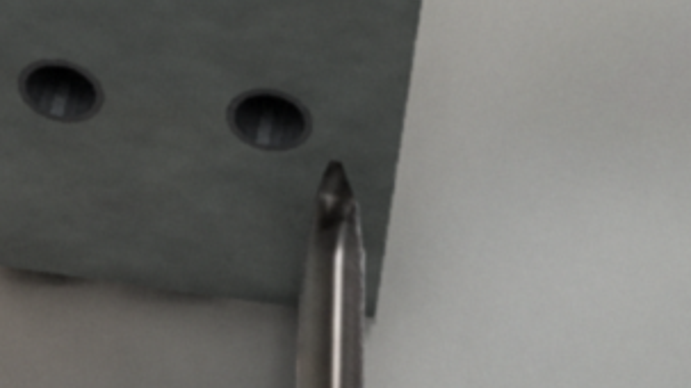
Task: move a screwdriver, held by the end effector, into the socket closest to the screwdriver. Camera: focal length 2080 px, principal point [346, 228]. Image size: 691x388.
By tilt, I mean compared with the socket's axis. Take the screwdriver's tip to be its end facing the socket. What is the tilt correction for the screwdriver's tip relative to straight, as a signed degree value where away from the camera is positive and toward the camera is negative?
-5°
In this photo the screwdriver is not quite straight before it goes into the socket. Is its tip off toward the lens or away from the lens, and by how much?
Away from the lens, 5°
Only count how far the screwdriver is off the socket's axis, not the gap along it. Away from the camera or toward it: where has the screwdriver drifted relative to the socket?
Away from it
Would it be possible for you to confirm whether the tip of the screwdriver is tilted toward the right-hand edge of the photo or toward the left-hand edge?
It is tilted toward the left-hand edge.
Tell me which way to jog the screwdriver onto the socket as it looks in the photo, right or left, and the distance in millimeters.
Left, 6 millimeters
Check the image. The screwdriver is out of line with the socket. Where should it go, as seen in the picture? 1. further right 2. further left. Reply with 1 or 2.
2
